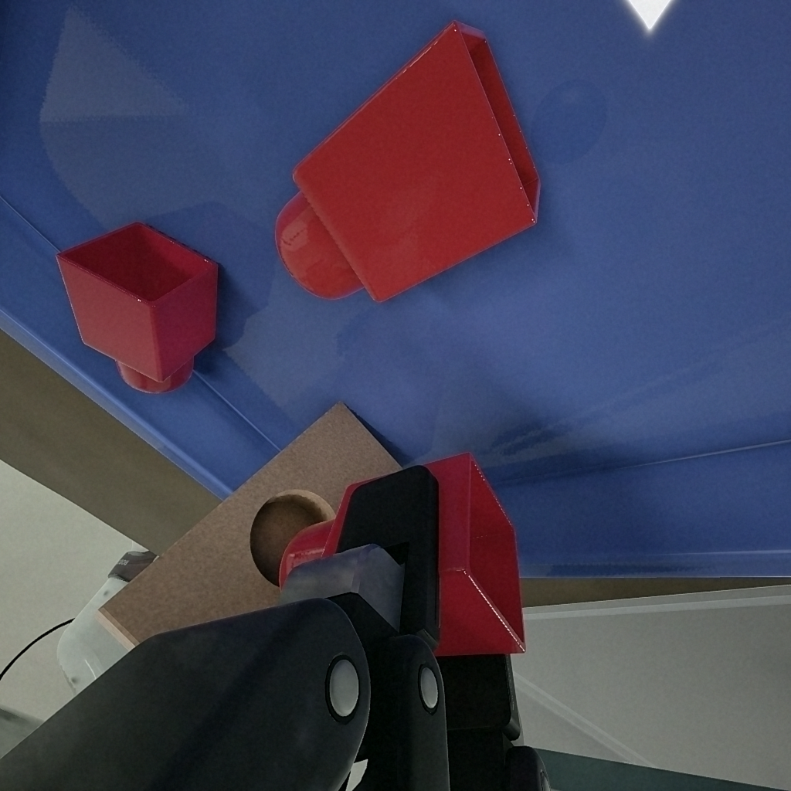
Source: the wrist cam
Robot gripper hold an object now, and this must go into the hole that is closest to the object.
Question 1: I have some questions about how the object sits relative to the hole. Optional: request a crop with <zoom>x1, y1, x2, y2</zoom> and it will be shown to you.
<zoom>180, 331, 640, 791</zoom>
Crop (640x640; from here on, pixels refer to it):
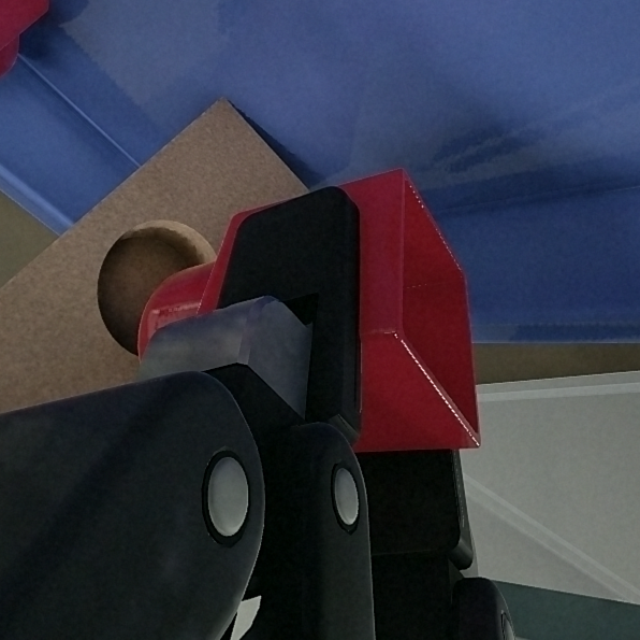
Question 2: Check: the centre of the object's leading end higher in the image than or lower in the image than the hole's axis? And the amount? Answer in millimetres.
11.5 mm lower
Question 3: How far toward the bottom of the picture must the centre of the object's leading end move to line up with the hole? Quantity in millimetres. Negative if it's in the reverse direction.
-11.5
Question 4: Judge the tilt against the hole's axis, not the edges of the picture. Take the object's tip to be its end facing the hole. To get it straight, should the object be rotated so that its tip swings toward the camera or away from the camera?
Away from the camera
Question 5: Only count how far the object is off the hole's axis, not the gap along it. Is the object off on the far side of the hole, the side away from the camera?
No
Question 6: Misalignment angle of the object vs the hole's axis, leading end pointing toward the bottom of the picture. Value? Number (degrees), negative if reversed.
-9
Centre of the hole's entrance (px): (165, 285)
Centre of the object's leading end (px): (175, 340)
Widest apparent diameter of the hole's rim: 140 px
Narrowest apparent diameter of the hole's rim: 127 px
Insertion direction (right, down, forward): [-0.58, 0.46, 0.67]
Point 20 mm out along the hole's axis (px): (203, 266)
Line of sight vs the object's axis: 47 deg
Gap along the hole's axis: 12.0 mm
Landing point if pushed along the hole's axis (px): (152, 347)
